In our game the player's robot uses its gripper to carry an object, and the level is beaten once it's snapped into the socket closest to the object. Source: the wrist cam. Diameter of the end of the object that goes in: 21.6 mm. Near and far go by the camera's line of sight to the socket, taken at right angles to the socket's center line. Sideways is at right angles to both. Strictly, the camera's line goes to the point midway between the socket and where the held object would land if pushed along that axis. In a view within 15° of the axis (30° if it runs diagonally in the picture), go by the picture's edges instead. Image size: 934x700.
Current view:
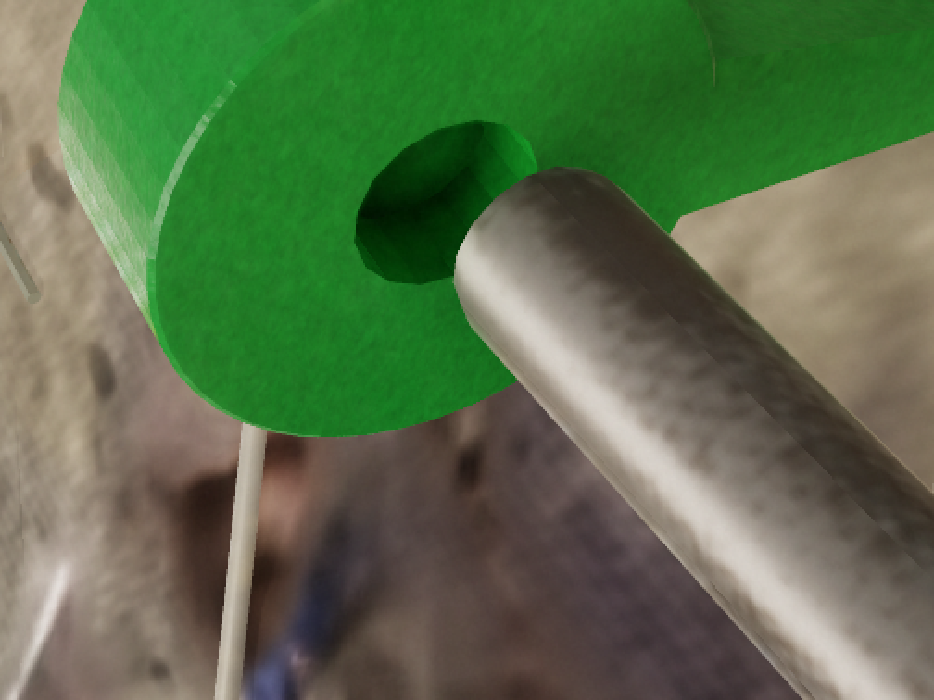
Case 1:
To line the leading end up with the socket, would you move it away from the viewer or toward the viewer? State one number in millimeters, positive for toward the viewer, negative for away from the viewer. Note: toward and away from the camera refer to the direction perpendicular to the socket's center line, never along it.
-2.2

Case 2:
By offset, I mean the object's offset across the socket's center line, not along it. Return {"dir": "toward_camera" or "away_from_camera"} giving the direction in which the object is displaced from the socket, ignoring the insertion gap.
{"dir": "toward_camera"}

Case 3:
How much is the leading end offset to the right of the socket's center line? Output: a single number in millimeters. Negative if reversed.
4.9

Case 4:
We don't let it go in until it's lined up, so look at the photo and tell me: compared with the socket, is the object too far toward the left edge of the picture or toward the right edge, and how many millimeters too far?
Toward the right edge, 4.9 mm

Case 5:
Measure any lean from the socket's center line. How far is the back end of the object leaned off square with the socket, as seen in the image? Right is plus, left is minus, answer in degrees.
4.9°

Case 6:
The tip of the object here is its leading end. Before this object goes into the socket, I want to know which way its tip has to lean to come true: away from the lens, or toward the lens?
Away from the lens

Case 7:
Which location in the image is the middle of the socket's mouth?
(447, 204)

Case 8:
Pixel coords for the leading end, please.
(531, 241)

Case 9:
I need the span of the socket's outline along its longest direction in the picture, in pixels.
206

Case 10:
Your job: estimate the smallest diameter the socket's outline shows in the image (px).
136

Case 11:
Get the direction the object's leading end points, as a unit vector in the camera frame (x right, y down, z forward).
[-0.53, -0.59, 0.61]

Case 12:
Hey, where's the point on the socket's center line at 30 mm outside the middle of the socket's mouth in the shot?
(576, 377)

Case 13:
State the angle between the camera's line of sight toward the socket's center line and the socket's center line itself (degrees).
48.4

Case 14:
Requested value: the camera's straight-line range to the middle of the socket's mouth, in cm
24.6 cm

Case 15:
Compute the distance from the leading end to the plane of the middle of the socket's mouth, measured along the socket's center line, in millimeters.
13.6

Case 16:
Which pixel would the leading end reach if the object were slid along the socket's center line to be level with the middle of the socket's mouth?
(473, 167)

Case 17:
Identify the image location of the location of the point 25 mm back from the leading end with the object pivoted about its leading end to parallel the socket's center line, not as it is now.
(648, 393)
